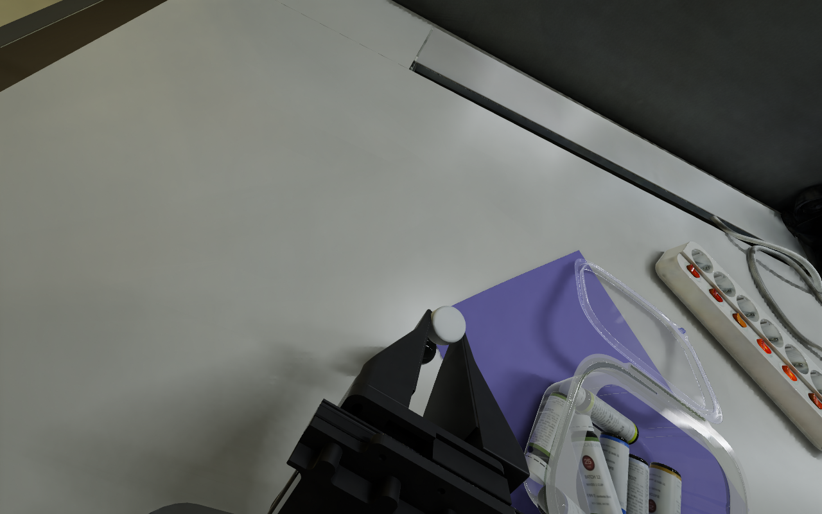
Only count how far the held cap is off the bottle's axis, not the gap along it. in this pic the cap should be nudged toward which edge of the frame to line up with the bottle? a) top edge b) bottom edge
b
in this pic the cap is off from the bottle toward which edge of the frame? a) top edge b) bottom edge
a
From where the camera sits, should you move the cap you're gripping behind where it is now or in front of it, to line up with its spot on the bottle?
Behind
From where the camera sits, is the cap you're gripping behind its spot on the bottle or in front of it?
In front
